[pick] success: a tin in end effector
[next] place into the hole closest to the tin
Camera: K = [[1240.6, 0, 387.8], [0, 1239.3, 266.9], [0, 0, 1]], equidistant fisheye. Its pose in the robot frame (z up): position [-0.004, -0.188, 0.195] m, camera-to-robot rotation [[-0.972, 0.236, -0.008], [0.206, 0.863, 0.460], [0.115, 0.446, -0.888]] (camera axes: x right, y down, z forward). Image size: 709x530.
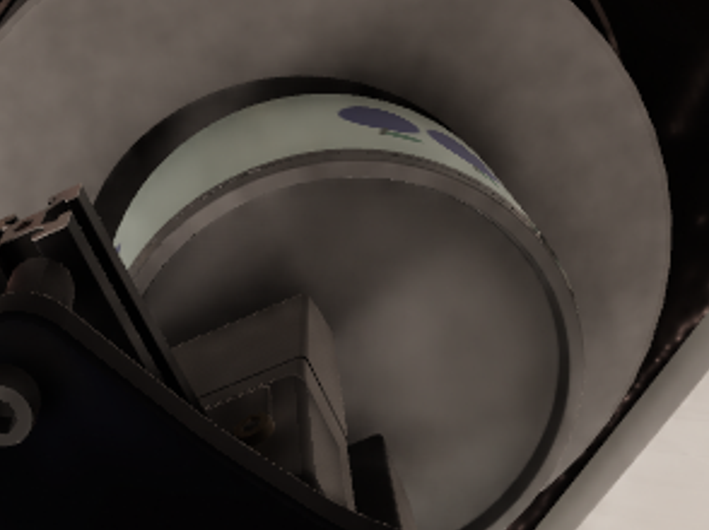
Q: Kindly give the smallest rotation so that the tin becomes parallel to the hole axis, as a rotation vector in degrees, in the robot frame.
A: [-4, 4, 0]
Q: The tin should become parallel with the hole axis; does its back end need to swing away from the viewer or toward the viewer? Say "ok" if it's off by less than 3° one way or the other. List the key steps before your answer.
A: If it were straight, the tin would be seen about 28° from end-on
It's seen about 24° from end-on
Its back end leans 28 - 24 = 4° toward the viewer, so its leading end points away from the viewer
Final answer: away
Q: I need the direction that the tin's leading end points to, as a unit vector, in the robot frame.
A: [0.06, 0.07, -1.00]
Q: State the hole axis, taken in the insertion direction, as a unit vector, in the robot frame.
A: [0.00, 0.00, -1.00]
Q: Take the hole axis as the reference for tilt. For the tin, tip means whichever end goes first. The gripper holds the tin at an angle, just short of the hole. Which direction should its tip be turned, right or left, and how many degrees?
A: Right, 3 degrees
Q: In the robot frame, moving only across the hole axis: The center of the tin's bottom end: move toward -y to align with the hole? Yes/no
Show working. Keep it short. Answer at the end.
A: Move to the right ≈ -3.0 mm, along [-0.99, 0.13, 0.00]
Move away from the viewer ≈ -0.6 mm, along [0.13, 0.99, 0.00]
y: -3.0 × 0.13 + -0.6 × 0.99 = -1.0 mm
Final answer: yes
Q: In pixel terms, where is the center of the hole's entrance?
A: (298, 287)
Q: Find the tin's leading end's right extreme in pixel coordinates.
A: (528, 272)
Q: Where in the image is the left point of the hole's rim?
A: (81, 314)
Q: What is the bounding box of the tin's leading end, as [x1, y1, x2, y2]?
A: [104, 94, 528, 486]
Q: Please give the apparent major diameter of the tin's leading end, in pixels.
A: 426 px
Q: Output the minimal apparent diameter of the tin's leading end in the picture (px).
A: 387 px
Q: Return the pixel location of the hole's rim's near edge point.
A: (271, 77)
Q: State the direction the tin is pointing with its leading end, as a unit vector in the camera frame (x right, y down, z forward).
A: [-0.16, -0.37, 0.91]
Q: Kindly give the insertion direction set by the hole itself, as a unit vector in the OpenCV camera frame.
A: [-0.12, -0.45, 0.89]
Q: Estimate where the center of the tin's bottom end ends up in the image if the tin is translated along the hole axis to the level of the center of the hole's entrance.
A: (318, 288)
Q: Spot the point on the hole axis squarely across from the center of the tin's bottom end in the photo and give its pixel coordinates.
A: (300, 302)
